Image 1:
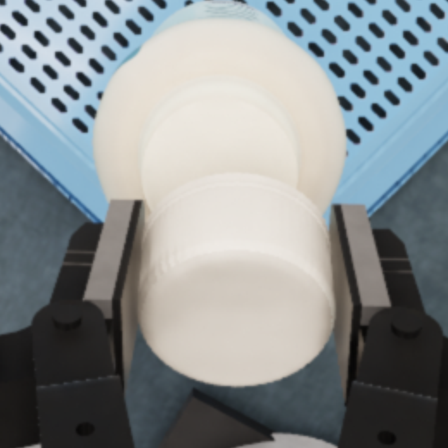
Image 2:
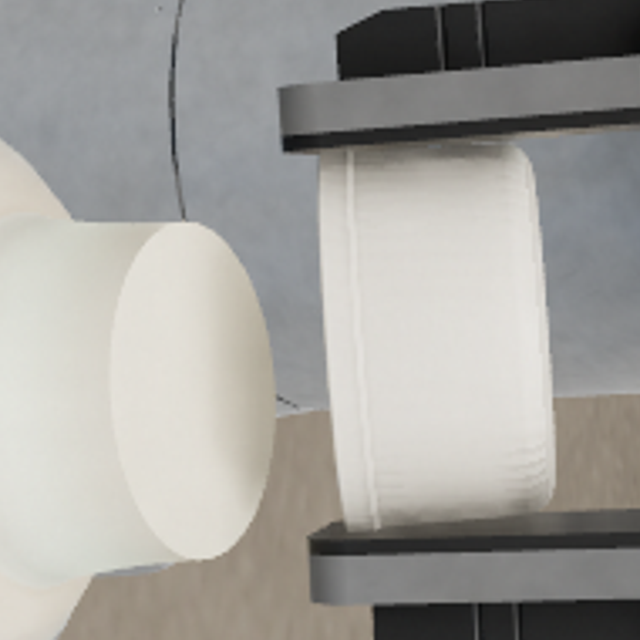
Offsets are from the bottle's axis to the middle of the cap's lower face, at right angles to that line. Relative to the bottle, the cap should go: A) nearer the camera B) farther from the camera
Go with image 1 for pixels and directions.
A
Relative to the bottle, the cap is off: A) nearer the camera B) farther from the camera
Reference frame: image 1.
B
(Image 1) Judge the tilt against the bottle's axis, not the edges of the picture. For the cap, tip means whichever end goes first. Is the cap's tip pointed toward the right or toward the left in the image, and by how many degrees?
Toward the right, 2°
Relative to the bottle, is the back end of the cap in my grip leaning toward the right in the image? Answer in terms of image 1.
No
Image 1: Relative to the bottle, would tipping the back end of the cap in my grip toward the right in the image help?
Yes
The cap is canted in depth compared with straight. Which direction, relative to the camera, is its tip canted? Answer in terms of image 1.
Toward the camera
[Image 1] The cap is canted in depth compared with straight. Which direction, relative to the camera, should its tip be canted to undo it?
Away from the camera
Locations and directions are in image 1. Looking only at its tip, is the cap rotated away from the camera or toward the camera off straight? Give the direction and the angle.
Toward the camera, 24°
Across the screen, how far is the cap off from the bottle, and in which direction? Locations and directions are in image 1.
2.9 mm to the right
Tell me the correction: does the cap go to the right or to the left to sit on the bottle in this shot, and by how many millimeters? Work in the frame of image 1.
To the left, 2.9 millimeters
